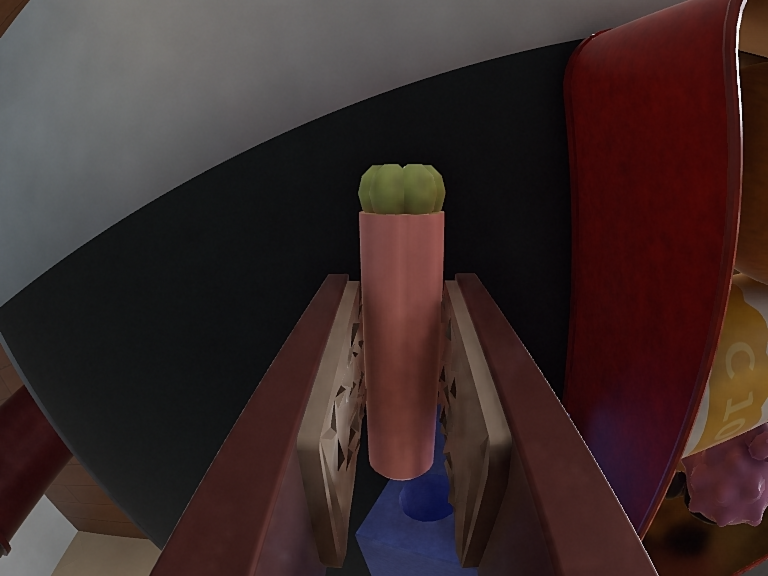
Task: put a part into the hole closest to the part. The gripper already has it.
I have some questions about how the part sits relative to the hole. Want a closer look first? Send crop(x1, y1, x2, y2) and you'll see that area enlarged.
crop(250, 166, 660, 576)
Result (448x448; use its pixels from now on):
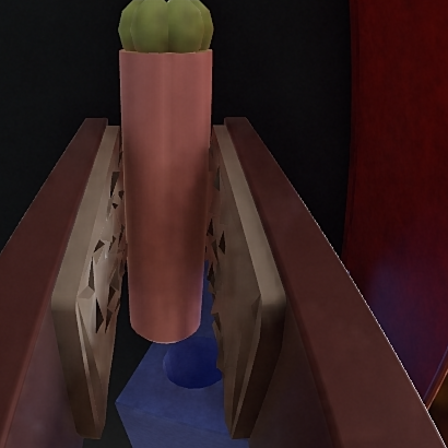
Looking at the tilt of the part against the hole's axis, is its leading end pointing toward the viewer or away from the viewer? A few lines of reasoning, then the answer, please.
If it were straight, the part would be seen about 43° from end-on
It's seen about 50° from end-on
Its rear end leans 50 - 43 = 7° away from the viewer, so its leading end points toward the viewer
=> Toward
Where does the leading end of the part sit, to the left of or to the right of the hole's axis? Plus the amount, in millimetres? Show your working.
Leading end at (165, 325), hole at (196, 361)
Gap along the axis ≈ 14.8 mm
Pushed straight in, it lands at (174, 372)
Its miss has a component of 23.5 px to the left
Scale that way ≈ 4.93 px/mm
Offset = 23.5 / 4.93 = 4.8 mm
=> Left, 4.8 mm
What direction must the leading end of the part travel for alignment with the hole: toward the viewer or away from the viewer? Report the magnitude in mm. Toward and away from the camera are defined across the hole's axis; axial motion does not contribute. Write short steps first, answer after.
Leading end at (165, 325), hole at (196, 361)
Gap along the axis ≈ 14.8 mm
Pushed straight in, it lands at (174, 372)
Its miss has a component of 7.3 px toward the viewer
Scale that way ≈ 3.72 px/mm
Offset = 7.3 / 3.72 = 2.0 mm
=> Away, 2.0 mm
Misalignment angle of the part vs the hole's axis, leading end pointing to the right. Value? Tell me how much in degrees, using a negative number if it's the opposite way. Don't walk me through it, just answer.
-8
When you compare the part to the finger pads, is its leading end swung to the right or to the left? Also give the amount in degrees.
0°
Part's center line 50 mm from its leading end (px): (165, 35)
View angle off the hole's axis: 38°
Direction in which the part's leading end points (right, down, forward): [0.01, 0.96, 0.26]
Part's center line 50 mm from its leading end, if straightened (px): (113, 44)
